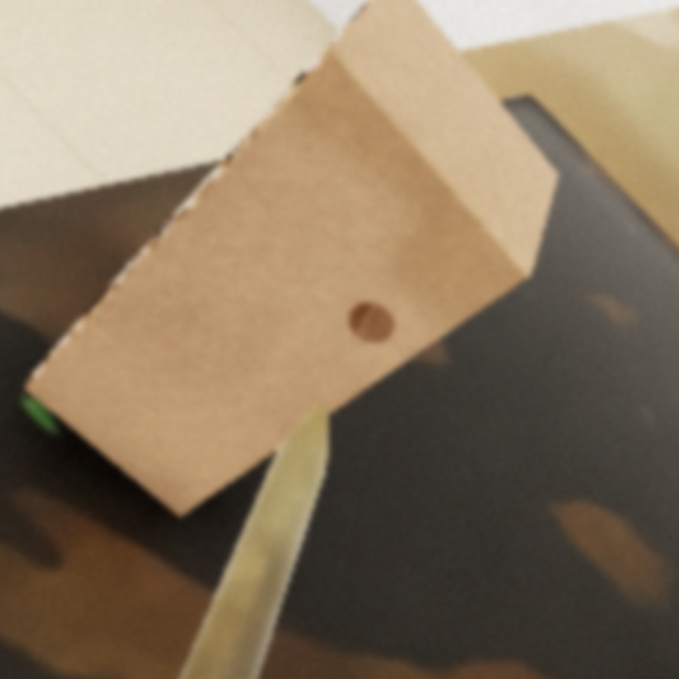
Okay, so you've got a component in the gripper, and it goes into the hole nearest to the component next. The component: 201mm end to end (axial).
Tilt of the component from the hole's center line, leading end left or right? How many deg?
left, 3°

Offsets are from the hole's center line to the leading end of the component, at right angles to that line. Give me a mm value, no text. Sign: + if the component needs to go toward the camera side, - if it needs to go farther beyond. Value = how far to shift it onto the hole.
-6

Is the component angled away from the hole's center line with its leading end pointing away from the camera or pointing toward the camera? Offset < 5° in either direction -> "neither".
away

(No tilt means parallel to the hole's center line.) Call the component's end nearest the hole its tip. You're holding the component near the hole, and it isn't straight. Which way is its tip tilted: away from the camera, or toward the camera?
away

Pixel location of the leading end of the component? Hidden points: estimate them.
(319, 412)

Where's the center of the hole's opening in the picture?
(371, 323)

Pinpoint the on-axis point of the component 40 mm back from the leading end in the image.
(246, 613)

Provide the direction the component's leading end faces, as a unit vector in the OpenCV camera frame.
[0.16, -0.56, 0.81]

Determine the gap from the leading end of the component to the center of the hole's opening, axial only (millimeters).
30 mm

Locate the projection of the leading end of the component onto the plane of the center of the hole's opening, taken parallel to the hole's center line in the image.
(378, 288)
